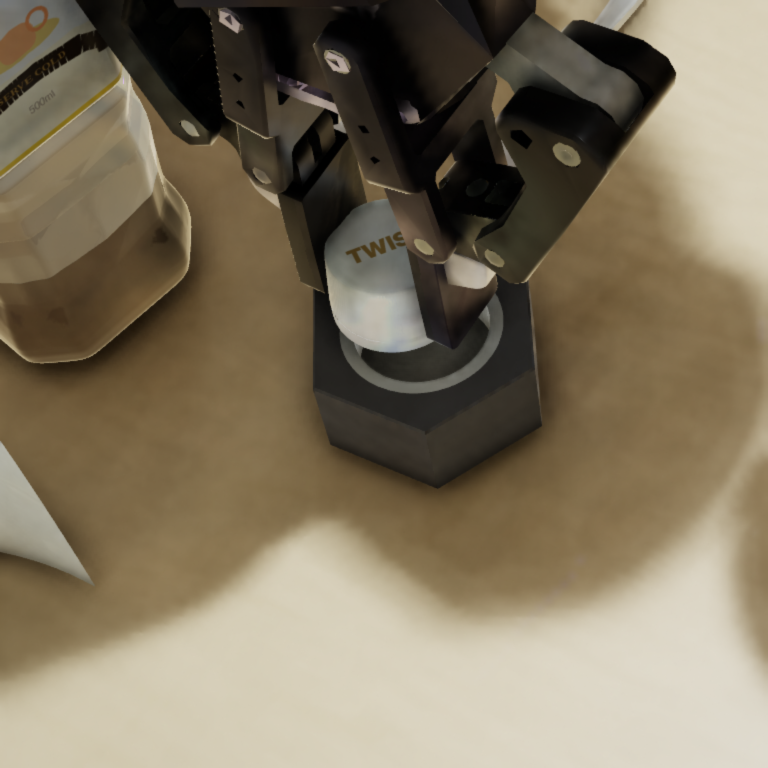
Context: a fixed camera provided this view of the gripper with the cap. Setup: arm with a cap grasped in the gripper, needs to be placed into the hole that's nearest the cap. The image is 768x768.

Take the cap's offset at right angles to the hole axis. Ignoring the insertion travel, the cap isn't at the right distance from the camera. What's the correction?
Bring it closer to the camera.

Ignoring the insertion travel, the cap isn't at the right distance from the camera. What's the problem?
It's too far from the camera.

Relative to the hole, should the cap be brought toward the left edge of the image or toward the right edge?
It should be brought toward the right edge.

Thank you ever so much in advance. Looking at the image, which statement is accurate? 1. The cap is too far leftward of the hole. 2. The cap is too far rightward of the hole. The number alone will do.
1

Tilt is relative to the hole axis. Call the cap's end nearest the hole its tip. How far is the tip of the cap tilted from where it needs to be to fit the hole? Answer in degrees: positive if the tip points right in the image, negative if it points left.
-2°

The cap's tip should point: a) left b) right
b

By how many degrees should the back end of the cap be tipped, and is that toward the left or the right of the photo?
2°, toward the left.
